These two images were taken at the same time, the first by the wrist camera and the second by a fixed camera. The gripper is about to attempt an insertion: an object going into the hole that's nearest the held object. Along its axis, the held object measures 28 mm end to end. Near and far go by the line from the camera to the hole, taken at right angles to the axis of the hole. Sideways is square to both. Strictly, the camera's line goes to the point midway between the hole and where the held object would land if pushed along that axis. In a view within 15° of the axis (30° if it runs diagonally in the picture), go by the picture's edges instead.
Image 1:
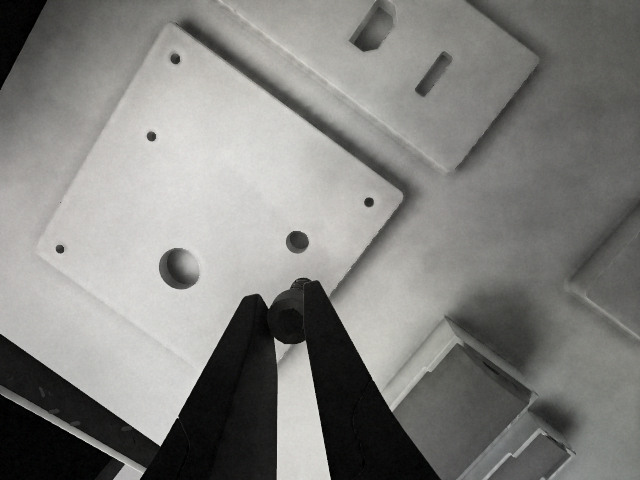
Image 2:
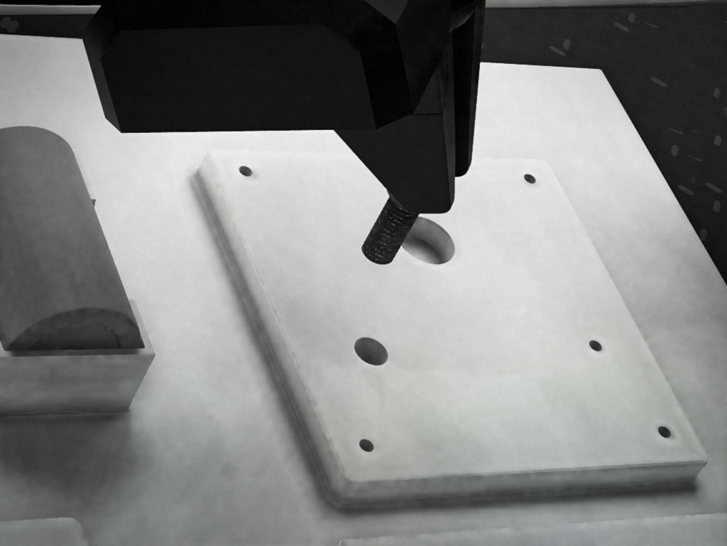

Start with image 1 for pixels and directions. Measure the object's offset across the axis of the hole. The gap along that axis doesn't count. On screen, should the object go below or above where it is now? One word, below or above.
above

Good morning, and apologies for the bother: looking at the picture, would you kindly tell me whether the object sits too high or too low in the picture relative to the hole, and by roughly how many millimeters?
Too low, by 9.9 mm

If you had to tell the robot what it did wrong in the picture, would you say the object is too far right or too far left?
I'd say it's too far right.
